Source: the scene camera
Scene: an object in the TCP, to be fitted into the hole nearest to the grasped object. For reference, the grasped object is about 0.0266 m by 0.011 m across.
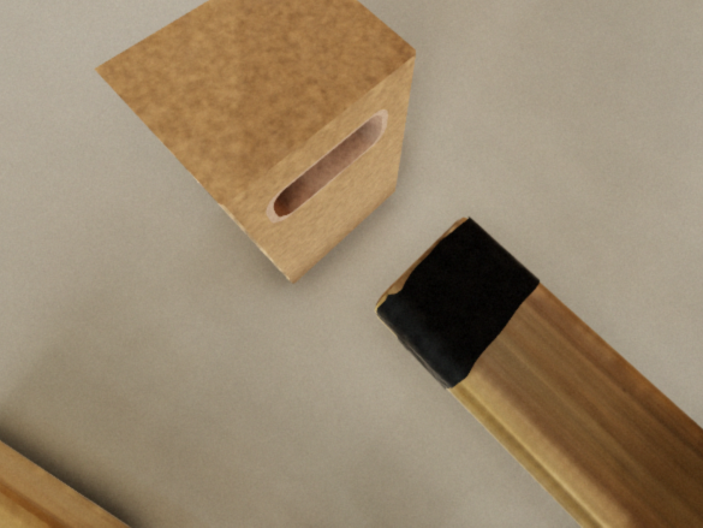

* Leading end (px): [419, 259]
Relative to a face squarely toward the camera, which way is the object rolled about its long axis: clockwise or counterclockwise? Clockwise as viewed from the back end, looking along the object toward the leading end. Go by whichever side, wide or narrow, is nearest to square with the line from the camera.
Clockwise
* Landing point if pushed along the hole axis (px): [332, 174]
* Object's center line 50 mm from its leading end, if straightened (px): [631, 466]
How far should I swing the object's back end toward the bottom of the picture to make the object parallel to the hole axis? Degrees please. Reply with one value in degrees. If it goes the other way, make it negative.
1
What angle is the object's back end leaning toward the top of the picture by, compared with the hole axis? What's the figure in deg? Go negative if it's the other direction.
1
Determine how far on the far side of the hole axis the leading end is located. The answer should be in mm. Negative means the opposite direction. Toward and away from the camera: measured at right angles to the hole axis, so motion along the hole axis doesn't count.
4.0
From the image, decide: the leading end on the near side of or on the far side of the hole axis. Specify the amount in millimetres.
Far side, 4.0 mm
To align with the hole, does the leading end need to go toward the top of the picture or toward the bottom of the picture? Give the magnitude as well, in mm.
Up, 1.1 mm
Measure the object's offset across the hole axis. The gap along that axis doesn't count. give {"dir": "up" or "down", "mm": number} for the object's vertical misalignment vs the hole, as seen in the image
{"dir": "down", "mm": 1.1}
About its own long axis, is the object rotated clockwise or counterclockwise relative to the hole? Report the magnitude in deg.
Clockwise, 10°
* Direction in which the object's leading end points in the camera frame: [-0.72, -0.66, 0.22]
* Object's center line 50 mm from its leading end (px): [634, 465]
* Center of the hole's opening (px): [331, 166]
